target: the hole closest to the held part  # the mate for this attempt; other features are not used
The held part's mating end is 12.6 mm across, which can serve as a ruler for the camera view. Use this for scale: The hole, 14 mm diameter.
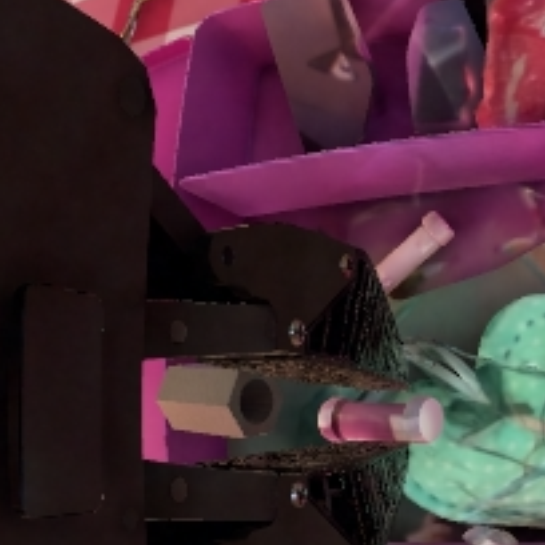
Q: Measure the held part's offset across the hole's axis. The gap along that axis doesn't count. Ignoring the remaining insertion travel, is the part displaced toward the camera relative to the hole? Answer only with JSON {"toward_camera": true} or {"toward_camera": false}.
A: {"toward_camera": false}
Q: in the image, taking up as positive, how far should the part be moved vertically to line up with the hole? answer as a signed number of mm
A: +3.4 mm
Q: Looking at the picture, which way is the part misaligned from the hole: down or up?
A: Down
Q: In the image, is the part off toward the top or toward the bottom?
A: Bottom
